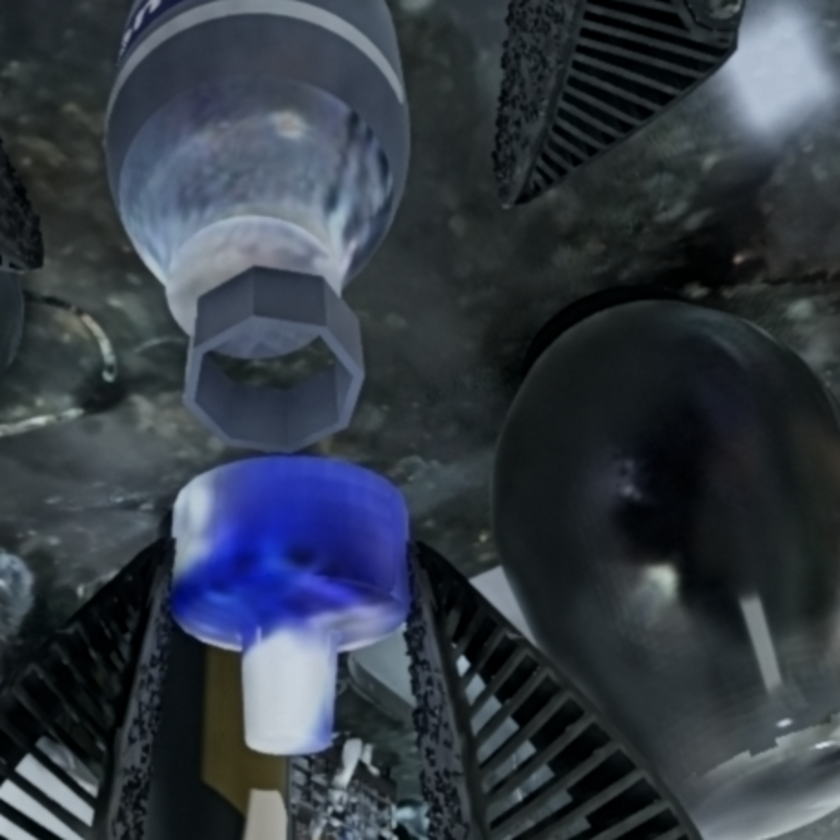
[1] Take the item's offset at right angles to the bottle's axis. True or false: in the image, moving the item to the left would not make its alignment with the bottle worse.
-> True
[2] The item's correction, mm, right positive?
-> -2 mm
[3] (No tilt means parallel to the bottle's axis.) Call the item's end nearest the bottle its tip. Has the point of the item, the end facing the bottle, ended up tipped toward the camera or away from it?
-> Toward the camera
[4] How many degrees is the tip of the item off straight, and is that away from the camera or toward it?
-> 16°, toward the camera
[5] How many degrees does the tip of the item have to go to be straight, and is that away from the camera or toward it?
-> 16°, away from the camera
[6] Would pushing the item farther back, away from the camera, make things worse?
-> Yes
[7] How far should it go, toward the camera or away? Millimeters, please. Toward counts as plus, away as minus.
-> +8 mm
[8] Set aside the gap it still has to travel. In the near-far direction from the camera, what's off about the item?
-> It's too far from the camera.
